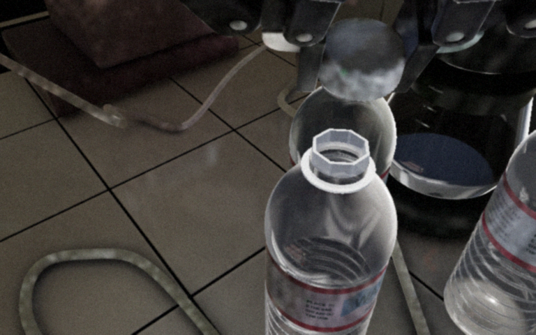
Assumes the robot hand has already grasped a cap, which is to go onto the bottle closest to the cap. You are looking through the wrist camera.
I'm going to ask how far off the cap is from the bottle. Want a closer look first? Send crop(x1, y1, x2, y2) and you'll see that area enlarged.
crop(280, 20, 480, 220)
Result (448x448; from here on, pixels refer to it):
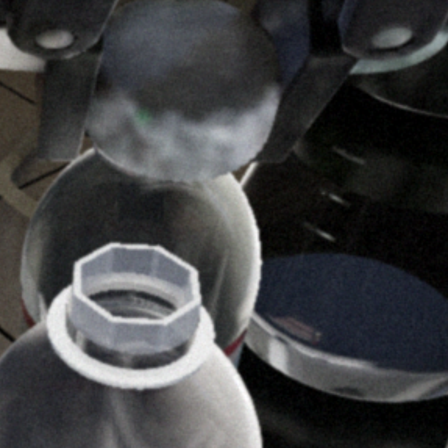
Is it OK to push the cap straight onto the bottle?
Not yet. Tilt the cap's top 3° left and 14° farther from the camera, pivoting on its leading end. Shift the cap 1.7 mm left and 1.9 mm farther from the camera. Then push it straight on.
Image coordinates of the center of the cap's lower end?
(173, 111)
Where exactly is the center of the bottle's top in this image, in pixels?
(136, 281)
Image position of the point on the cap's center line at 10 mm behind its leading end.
(185, 61)
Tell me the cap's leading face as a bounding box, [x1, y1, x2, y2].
[78, 46, 270, 183]
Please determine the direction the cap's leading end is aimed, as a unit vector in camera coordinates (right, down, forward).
[0.00, 0.54, 0.84]
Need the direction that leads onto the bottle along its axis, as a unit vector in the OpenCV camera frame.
[0.00, 0.74, 0.68]
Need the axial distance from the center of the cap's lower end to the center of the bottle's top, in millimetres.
36.5 mm
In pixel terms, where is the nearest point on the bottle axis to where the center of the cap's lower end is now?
(163, 103)
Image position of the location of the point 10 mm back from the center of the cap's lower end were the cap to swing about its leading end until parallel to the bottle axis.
(182, 51)
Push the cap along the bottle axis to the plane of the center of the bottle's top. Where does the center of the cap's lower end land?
(144, 289)
